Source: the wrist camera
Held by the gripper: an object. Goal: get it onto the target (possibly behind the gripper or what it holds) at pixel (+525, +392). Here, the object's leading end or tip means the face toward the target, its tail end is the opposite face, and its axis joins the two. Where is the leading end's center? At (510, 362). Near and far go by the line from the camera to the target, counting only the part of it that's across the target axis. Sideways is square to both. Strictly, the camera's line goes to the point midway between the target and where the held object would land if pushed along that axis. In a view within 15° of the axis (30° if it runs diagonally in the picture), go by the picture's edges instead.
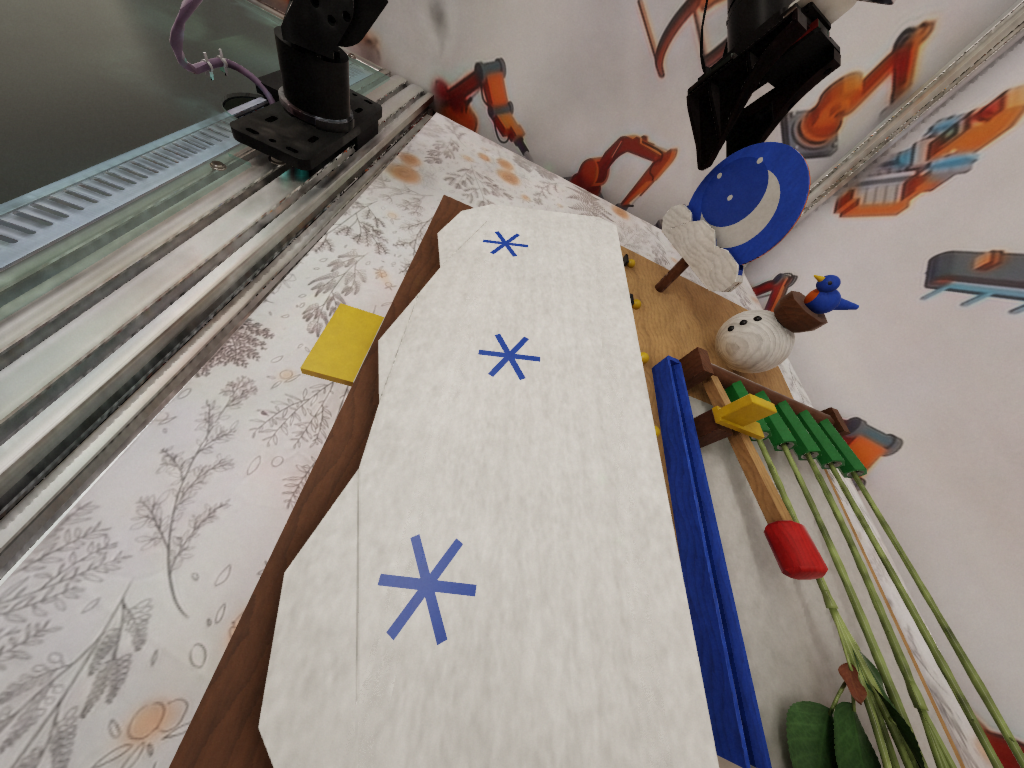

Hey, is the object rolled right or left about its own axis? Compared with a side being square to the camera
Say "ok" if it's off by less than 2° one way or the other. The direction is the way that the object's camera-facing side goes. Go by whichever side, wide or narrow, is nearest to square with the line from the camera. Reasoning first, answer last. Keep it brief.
Across its leading end, its midline runs from (381, 347) to (639, 377)
Square to the camera, that would run from (380, 348) to (639, 376)
So it's rolled about 1° left
=> ok
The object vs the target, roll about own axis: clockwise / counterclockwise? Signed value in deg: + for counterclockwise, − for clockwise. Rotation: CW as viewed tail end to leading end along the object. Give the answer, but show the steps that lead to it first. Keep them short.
Across its leading end, its midline runs from (381, 347) to (639, 377)
Matched to the target, that would run from (381, 346) to (640, 377)
So it's rolled about 0°
=> 0
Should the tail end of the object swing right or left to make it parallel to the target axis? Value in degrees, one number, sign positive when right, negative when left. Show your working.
Leading end at (510, 362)
10 mm back along its center line: (512, 349)
If it were straight, that would be at (518, 350)
The difference has a component of 5.8 px left
At about 2.12 px/mm, that's 5.8 / 2.12 = 2.7 mm
Its tail end leans asin(2.7 / 10) = 16° that way, so its leading end points right
=> +16
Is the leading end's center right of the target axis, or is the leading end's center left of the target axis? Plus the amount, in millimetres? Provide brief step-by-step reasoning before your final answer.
Leading end at (510, 362), target at (525, 392)
Gap along the axis ≈ 22.7 mm
Pushed straight on, it lands at (496, 385)
Its miss has a component of 28.1 px left
Scale that way ≈ 1.77 px/mm
Offset = 28.1 / 1.77 = 15.9 mm
=> left, 15.9 mm
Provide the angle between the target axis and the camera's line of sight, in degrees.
39°
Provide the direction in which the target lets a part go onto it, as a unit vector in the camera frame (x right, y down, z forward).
[-0.36, 0.51, 0.78]
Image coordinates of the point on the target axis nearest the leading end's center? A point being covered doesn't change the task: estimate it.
(543, 371)
